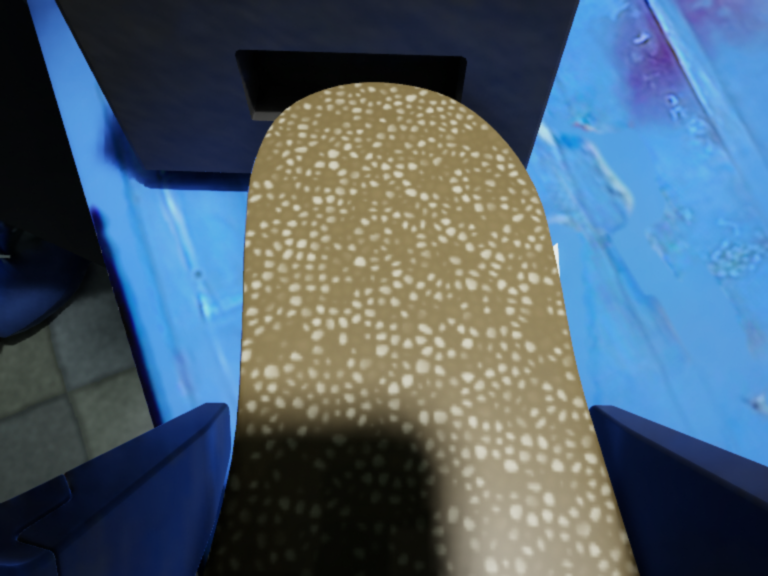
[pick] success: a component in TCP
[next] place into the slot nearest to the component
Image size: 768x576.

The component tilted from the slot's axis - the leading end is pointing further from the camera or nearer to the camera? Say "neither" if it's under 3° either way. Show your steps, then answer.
If it were straight, the component would be seen about 42° from end-on
It's seen about 42° from end-on
Its back end leans 42 - 42 = 0°
Final answer: neither

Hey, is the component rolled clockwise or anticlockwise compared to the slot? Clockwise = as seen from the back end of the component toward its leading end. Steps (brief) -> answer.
Across its leading end, its midline runs from (346, 105) to (422, 109)
Matched to the slot, that would run from (346, 106) to (422, 107)
So it's rolled about 3° clockwise
Final answer: Clockwise

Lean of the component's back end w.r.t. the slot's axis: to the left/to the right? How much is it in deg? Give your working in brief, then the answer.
Leading end at (384, 107)
50 mm back along its center line: (381, 267)
If it were straight, that would be at (375, 267)
The difference has a component of 5.8 px to the right
At about 4.58 px/mm, that's 5.8 / 4.58 = 1.3 mm
Its back end leans asin(1.3 / 50) = 1° that way, so its leading end points to the left
Final answer: 1° right

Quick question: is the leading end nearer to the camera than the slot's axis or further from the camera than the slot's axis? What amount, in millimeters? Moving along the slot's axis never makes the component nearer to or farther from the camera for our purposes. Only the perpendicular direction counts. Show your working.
Leading end at (384, 107), slot at (352, 90)
Gap along the axis ≈ 3.2 mm
Pushed straight in, it lands at (385, 99)
Its miss has a component of 5.2 px further from the camera
Scale that way ≈ 3.02 px/mm
Offset = 5.2 / 3.02 = 1.7 mm
Final answer: 1.7 mm further

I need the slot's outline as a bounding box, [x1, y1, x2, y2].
[233, 49, 467, 127]

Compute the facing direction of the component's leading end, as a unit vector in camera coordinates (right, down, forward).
[0.02, -0.86, 0.51]

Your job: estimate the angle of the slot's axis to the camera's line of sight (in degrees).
41

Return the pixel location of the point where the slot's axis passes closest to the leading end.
(351, 99)
